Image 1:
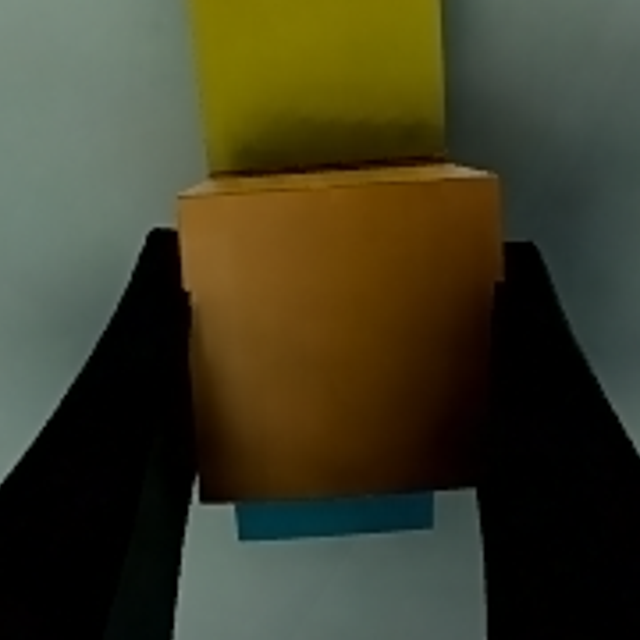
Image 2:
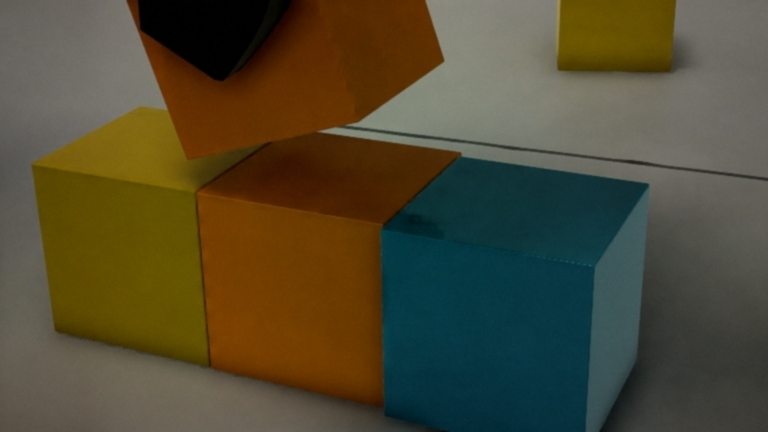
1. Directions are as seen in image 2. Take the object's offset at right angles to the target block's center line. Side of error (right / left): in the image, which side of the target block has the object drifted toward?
Left
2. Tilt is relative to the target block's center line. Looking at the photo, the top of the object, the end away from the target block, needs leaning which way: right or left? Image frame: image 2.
right
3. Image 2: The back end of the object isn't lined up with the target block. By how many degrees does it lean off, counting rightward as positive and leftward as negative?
-17°
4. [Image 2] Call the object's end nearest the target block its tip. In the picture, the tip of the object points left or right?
right
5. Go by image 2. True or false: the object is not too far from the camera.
False
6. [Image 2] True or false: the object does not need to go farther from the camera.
True
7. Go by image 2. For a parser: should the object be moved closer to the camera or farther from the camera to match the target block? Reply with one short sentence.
It should be moved closer to the camera.
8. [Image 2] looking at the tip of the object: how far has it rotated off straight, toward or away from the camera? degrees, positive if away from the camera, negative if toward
-9°
